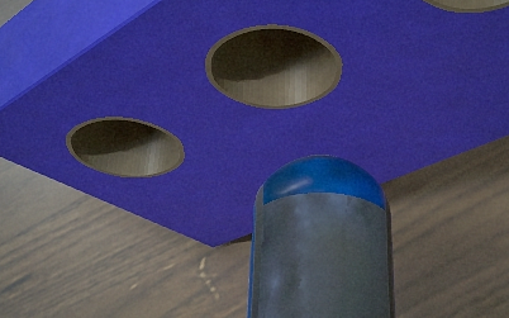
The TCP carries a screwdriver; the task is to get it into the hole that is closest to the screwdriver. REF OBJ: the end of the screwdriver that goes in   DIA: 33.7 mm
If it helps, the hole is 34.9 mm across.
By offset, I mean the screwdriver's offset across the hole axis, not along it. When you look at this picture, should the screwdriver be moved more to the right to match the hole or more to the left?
left
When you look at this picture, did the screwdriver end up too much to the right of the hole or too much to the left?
right
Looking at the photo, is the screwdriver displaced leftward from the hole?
No
